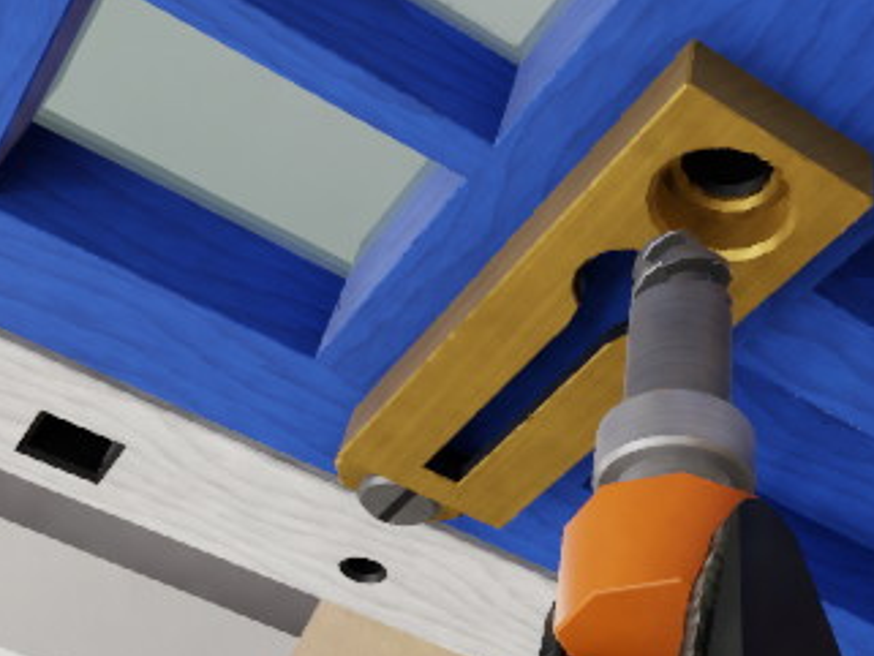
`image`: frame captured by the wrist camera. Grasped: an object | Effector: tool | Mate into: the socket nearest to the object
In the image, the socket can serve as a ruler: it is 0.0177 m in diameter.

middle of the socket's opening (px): [722, 203]
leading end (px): [684, 233]
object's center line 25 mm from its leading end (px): [678, 390]
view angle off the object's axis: 44°
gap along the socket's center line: 6.5 mm
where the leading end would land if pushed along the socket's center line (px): [689, 198]
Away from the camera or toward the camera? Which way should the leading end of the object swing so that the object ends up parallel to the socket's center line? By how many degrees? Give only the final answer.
1° away
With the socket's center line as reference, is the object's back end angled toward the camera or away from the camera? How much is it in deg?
1° away
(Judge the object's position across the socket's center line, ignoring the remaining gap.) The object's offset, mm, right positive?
-4.4 mm
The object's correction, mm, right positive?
4.4 mm
